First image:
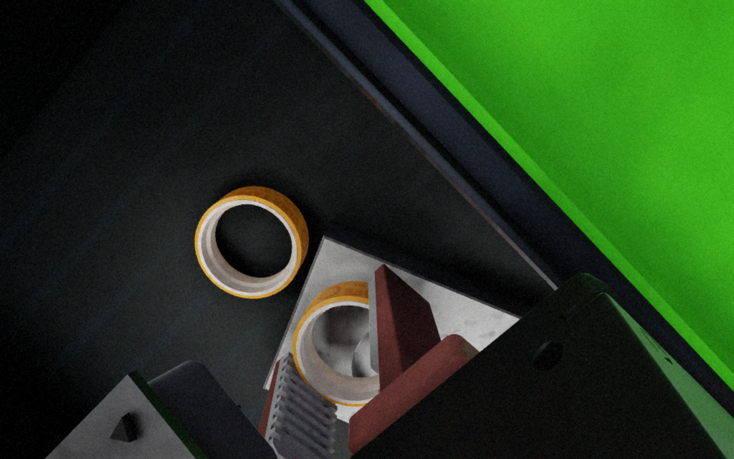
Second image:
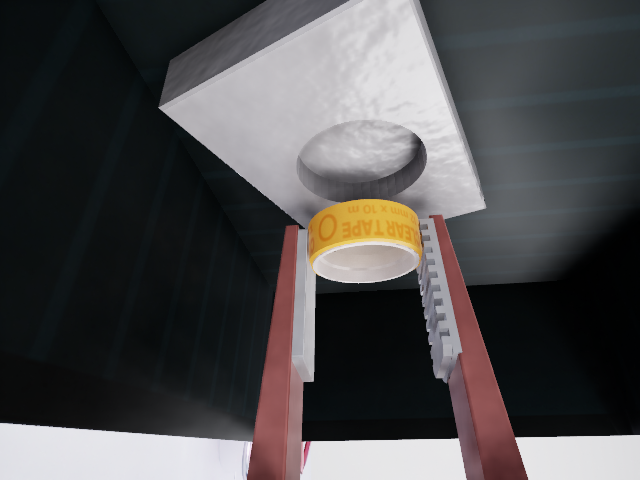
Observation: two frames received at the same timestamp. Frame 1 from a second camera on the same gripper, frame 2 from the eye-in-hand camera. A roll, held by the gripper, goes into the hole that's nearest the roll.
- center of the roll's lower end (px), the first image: (358, 333)
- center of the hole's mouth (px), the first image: (407, 370)
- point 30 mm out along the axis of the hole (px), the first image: (402, 427)
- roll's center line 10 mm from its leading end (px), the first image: (353, 348)
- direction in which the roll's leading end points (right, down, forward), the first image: [0.13, -0.27, 0.95]
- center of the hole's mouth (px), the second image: (360, 167)
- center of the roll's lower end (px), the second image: (362, 225)
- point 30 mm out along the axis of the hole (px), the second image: (368, 266)
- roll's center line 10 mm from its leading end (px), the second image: (364, 254)
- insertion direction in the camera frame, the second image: [-0.01, -0.88, 0.47]
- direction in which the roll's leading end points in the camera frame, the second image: [-0.02, -0.90, 0.43]
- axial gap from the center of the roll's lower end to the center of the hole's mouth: 6.1 mm
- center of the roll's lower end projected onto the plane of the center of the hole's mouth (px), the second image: (361, 209)
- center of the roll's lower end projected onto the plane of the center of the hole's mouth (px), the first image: (360, 324)
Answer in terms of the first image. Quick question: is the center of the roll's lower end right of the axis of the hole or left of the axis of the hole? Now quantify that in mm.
left, 16.8 mm
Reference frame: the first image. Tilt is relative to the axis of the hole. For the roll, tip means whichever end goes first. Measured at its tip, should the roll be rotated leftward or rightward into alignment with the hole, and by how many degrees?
Leftward, 2.1°
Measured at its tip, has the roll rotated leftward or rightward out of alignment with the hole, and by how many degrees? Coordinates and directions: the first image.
Rightward, 2.1°
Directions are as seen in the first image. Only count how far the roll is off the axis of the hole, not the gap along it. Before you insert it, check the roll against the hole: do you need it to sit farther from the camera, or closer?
Farther
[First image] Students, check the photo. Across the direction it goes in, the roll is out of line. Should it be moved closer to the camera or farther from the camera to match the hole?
Farther
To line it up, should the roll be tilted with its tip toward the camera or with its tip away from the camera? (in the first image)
Tilt it 1.7° with its tip toward the camera.
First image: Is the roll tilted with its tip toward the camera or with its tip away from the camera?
It's tilted 1.7° with its tip away from the camera.
